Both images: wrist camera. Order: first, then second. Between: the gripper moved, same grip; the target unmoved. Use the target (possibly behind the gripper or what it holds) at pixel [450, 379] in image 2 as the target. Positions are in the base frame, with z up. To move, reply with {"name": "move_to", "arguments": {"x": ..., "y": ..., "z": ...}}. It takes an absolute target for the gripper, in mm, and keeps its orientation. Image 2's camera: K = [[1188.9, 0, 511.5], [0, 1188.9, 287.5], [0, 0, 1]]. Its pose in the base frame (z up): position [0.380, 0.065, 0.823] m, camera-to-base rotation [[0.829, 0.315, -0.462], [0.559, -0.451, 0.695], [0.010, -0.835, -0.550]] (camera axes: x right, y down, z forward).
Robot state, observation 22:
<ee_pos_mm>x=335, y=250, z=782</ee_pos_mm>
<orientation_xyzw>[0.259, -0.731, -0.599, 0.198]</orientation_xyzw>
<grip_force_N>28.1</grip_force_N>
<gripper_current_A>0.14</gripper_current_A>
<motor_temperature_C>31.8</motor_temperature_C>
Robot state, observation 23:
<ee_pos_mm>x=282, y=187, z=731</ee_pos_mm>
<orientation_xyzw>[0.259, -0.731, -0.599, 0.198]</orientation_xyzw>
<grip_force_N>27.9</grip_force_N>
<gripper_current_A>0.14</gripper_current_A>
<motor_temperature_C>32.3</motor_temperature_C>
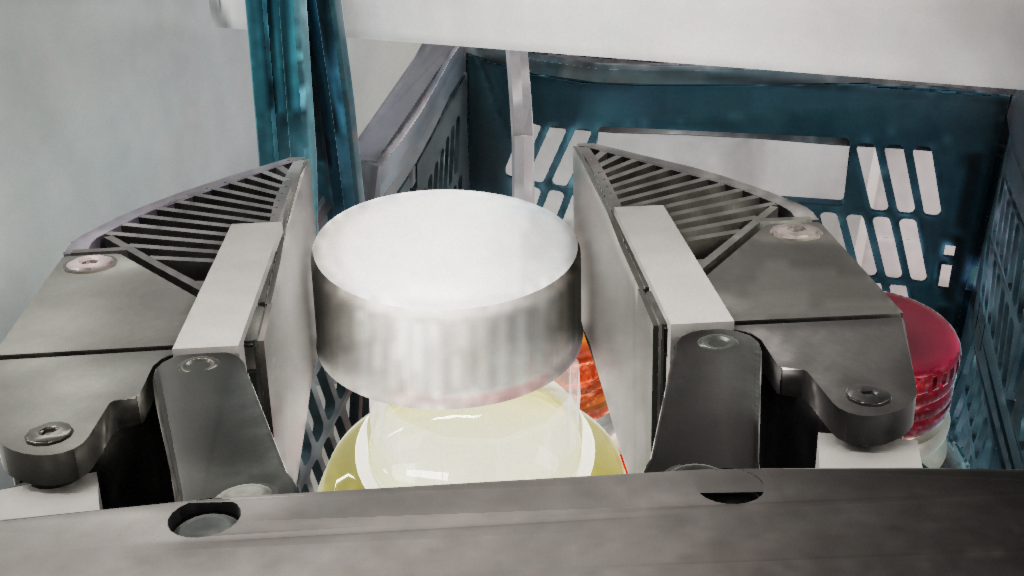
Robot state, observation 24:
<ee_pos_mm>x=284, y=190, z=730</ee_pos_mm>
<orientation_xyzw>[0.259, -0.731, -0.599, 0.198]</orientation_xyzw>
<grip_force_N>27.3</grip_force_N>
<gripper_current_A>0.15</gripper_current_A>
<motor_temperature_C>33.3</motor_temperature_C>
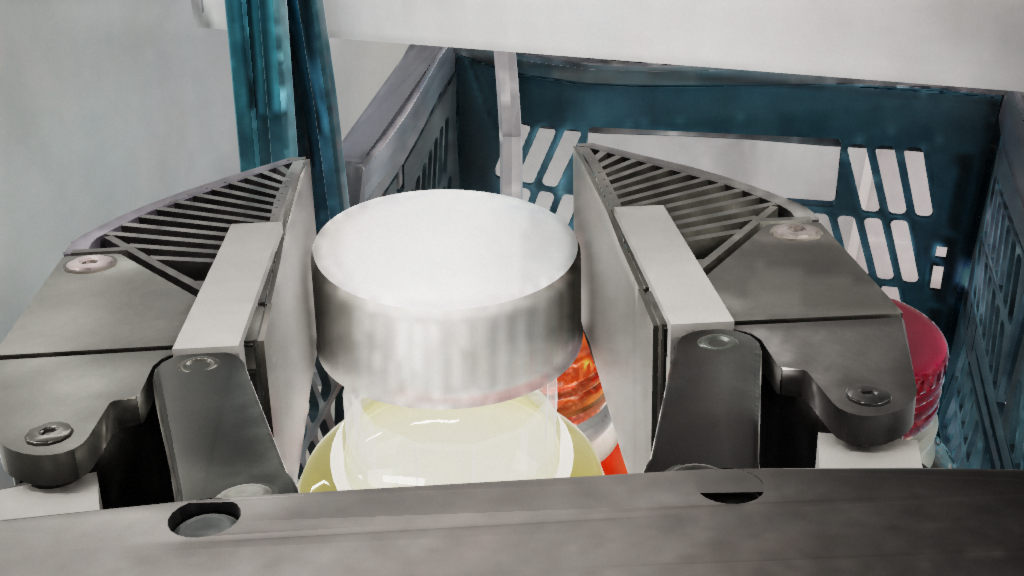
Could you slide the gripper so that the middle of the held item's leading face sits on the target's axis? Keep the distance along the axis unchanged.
{"name": "move_to", "arguments": {"x": 282, "y": 193, "z": 730}}
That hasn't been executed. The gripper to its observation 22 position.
{"name": "move_to", "arguments": {"x": 335, "y": 250, "z": 782}}
